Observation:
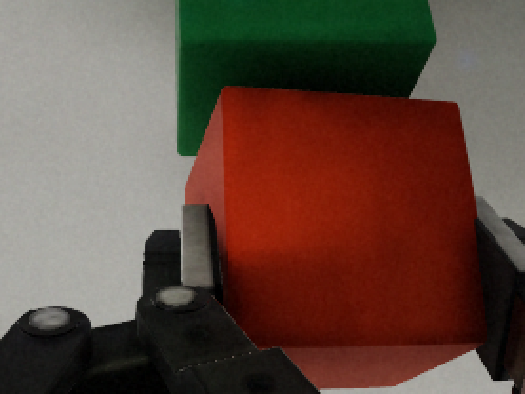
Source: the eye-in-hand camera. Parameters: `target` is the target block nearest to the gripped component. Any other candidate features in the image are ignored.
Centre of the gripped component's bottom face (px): [311, 146]
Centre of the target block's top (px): [295, 106]
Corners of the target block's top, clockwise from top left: [179, 39], [440, 42], [381, 157], [176, 158]
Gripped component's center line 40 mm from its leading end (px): [325, 325]
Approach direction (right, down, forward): [-0.01, -0.89, 0.46]
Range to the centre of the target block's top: 17.3 cm
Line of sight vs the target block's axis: 61°
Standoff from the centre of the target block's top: 4.6 mm
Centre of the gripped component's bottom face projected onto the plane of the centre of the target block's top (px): [309, 127]
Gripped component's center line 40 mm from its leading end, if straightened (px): [326, 324]
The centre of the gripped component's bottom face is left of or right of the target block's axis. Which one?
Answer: Right
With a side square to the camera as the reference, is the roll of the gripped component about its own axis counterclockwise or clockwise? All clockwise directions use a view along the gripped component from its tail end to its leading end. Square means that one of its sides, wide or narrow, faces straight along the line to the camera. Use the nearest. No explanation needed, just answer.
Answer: Clockwise
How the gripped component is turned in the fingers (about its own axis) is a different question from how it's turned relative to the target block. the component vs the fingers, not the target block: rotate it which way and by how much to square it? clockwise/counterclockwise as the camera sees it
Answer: counterclockwise, 9°
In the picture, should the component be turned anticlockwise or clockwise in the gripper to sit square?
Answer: anticlockwise
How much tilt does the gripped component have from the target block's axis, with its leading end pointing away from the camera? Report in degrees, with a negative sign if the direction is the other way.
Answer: -1
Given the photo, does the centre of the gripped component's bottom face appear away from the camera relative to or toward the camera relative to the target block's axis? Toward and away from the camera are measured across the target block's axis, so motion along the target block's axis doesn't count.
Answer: Away
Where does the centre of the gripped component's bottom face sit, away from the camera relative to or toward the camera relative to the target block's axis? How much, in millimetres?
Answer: Away, 10.3 mm
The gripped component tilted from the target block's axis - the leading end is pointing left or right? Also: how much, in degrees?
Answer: 0°
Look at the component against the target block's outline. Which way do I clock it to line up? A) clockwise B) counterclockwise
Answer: B
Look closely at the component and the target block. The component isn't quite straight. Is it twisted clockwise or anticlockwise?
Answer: clockwise
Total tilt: 1°
